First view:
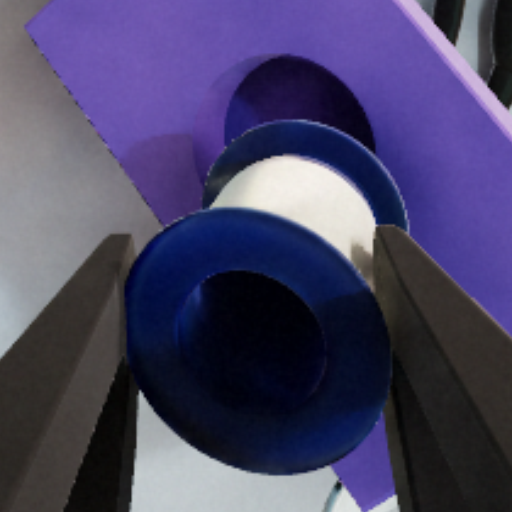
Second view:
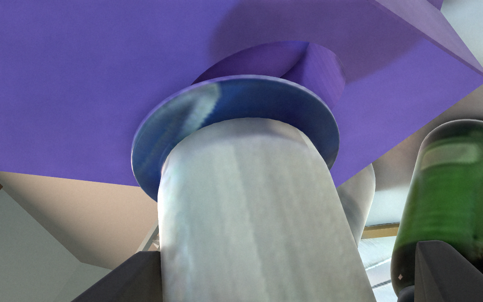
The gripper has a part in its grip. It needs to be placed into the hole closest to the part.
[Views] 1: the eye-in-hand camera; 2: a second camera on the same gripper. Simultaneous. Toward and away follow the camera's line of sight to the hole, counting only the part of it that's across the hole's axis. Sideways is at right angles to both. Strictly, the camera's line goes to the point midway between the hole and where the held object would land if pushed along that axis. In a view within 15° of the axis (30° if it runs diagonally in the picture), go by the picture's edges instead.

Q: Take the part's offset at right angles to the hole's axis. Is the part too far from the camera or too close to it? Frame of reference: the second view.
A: Too close to the camera, by 9.2 mm.

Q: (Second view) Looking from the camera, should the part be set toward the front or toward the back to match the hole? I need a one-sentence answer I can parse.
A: It should be set toward the back.

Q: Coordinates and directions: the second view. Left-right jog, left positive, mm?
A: -6.8 mm

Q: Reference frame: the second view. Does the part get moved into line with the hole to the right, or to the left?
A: right

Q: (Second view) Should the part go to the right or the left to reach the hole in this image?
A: The right

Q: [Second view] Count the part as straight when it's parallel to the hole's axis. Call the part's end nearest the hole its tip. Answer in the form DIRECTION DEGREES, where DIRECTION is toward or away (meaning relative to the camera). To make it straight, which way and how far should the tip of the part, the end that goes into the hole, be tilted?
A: toward 10

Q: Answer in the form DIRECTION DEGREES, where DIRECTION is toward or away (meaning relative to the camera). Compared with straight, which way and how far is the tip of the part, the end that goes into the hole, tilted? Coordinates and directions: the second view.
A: away 10

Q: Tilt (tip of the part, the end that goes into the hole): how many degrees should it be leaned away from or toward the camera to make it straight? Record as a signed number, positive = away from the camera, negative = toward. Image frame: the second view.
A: -10°

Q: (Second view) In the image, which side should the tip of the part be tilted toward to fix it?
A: Left

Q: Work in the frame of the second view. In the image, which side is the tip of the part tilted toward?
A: Right

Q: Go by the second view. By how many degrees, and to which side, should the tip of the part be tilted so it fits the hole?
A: 5° to the left
